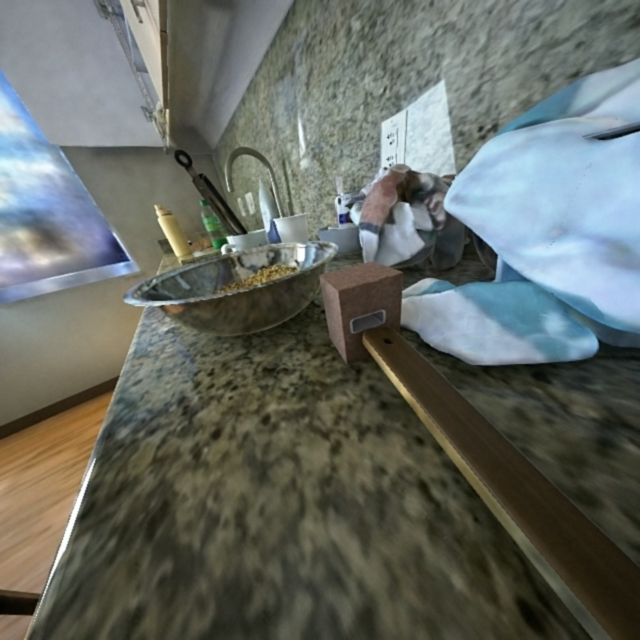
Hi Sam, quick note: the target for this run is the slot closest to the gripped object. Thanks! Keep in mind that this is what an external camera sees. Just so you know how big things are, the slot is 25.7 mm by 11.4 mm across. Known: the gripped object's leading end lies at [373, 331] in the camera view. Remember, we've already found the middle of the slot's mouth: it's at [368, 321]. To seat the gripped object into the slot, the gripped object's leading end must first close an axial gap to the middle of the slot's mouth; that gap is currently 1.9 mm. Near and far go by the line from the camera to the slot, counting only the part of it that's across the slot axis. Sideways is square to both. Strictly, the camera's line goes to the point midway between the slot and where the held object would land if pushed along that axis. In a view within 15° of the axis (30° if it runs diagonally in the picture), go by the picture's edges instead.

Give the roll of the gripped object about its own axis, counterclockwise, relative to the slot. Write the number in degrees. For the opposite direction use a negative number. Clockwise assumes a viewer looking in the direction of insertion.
-8
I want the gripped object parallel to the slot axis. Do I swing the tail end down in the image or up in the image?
up
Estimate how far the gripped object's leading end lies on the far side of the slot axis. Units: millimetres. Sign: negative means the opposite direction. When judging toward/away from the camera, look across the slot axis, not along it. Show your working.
Leading end at [373, 331], slot at [368, 321]
Gap along the axis ≈ 1.9 mm
Pushed straight in, it lands at [372, 330]
Its miss has a component of 9.1 px away from the camera
Scale that way ≈ 0.98 px/mm
Offset = 9.1 / 0.98 = 9.3 mm
Answer: 9.3
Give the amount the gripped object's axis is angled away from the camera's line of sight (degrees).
45 degrees
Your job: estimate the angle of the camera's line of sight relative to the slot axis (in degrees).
42 degrees
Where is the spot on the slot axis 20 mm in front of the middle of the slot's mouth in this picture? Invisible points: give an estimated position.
[383, 335]
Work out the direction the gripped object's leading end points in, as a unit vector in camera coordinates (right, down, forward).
[-0.24, -0.49, 0.83]
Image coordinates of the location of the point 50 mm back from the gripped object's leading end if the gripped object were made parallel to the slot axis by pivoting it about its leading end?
[422, 377]
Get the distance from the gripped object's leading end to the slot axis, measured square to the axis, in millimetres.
9.6 mm
